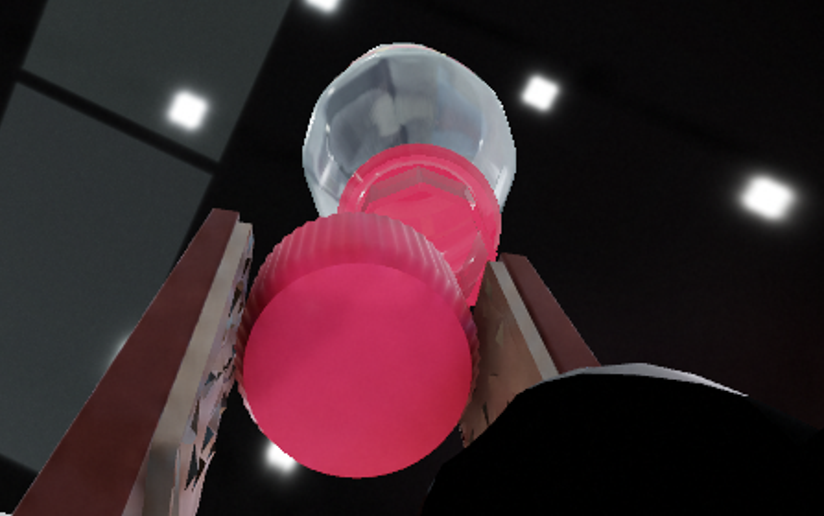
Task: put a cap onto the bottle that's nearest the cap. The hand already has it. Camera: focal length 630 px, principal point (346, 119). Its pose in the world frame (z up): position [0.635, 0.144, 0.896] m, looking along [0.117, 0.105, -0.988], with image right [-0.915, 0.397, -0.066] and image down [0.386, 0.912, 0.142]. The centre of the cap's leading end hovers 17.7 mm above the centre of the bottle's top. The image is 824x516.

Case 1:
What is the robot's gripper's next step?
Tilt the cap's back end 4 degrees left, pivoting on its leading end. Move the cap 10.5 mm right and 2.4 mm to the near side. Then push it straight on.
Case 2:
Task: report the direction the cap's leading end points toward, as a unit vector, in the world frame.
[0.07, -0.02, -1.00]
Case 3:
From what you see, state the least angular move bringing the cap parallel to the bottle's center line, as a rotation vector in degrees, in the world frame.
[1, 4, 0]
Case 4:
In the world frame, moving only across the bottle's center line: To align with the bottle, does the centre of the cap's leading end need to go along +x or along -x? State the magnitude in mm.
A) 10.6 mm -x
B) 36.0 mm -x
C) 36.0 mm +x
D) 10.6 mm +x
A
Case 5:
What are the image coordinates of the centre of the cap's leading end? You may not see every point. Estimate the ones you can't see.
(355, 314)
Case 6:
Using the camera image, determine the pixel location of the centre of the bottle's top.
(422, 254)
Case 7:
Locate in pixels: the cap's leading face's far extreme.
(357, 412)
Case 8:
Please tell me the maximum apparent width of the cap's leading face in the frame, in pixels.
212 px
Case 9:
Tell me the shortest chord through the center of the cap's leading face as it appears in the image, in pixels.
200 px
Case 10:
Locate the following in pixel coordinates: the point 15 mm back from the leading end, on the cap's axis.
(357, 368)
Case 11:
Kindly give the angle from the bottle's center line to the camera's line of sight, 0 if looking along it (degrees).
20 degrees
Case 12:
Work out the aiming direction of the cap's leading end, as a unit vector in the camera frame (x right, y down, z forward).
[0.00, -0.13, 0.99]
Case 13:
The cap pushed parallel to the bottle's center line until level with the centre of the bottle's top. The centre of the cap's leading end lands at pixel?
(360, 267)
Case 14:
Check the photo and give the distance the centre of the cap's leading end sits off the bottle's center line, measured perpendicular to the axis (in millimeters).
10.8 mm
